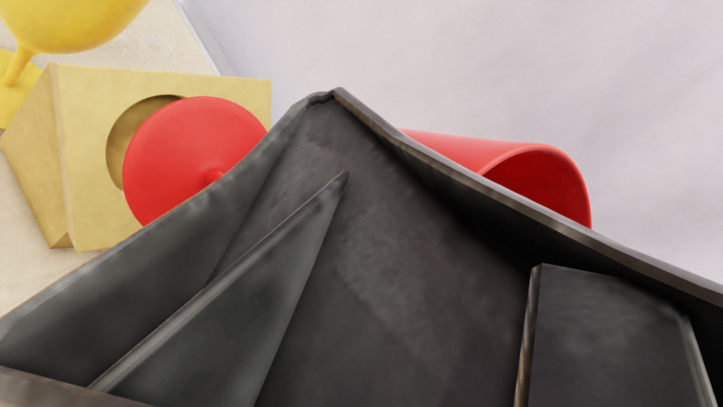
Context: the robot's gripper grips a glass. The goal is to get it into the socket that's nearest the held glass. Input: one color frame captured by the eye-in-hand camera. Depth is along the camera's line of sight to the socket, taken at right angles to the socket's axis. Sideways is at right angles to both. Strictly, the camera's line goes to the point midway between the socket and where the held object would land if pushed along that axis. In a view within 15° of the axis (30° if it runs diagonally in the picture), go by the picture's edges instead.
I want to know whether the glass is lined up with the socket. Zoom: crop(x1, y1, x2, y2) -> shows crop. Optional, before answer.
crop(0, 0, 390, 390)
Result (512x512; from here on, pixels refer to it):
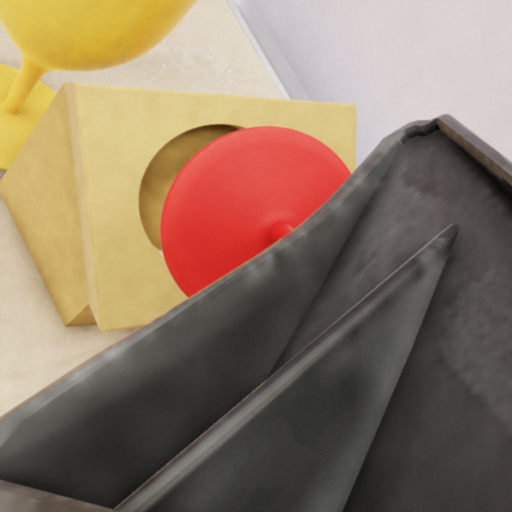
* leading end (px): [270, 228]
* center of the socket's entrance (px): [227, 204]
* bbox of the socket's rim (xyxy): [138, 124, 302, 278]
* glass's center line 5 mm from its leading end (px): [276, 231]
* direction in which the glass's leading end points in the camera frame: [-0.64, -0.26, 0.72]
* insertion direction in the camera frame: [-0.63, -0.25, 0.74]
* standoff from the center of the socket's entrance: 82.7 mm
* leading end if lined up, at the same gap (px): [292, 239]
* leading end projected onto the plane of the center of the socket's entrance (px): [208, 194]
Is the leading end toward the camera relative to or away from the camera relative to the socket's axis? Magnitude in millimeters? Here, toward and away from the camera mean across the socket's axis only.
toward, 9.8 mm
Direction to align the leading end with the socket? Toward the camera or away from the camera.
away
